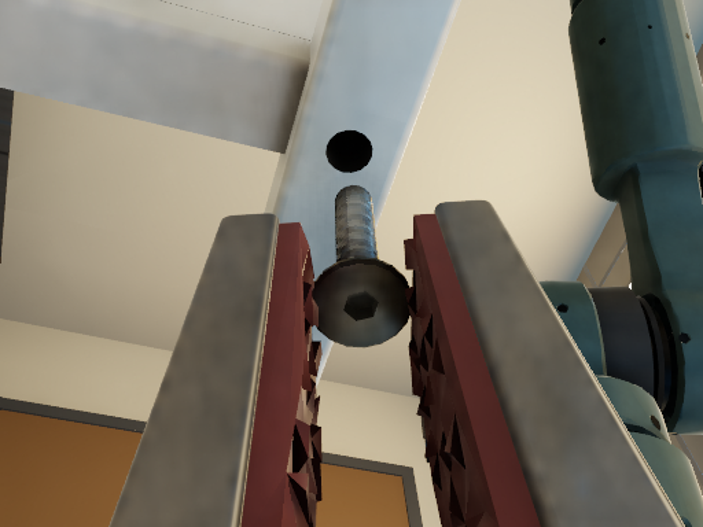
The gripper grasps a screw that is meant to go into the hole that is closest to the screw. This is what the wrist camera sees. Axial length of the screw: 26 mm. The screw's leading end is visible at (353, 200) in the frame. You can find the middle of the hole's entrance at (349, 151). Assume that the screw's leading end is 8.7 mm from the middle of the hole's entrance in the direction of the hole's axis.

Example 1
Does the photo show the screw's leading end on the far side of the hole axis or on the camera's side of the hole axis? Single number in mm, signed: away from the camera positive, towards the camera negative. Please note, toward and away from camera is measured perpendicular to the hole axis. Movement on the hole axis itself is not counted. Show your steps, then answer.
Leading end at (353, 200), hole at (349, 151)
Gap along the axis ≈ 8.7 mm
Pushed straight in, it lands at (350, 169)
Its miss has a component of 17.7 px away from the camera
Scale that way ≈ 6.57 px/mm
Offset = 17.7 / 6.57 = 2.7 mm
Answer: 2.7

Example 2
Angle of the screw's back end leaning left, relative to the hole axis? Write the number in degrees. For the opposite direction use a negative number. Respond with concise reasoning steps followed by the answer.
Leading end at (353, 200)
20 mm back along its center line: (358, 277)
If it were straight, that would be at (362, 293)
The difference has a component of 2.2 px left
At about 9.43 px/mm, that's 2.2 / 9.43 = 0.2 mm
Its back end leans asin(0.2 / 20) = 1° that way, so its leading end points right
Answer: 1

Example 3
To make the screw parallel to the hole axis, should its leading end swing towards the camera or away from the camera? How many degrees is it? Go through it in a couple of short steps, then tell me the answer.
If it were straight, the screw would be seen about 30° from end-on
It's seen about 24° from end-on
Its back end leans 30 - 24 = 6° towards the camera, so its leading end points away from the camera
Answer: Towards, 6°
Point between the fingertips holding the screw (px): (360, 292)
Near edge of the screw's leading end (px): (351, 183)
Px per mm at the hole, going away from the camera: 6.7
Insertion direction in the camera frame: [-0.05, -0.56, 0.82]
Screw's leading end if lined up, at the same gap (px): (352, 182)
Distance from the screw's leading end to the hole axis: 2.7 mm
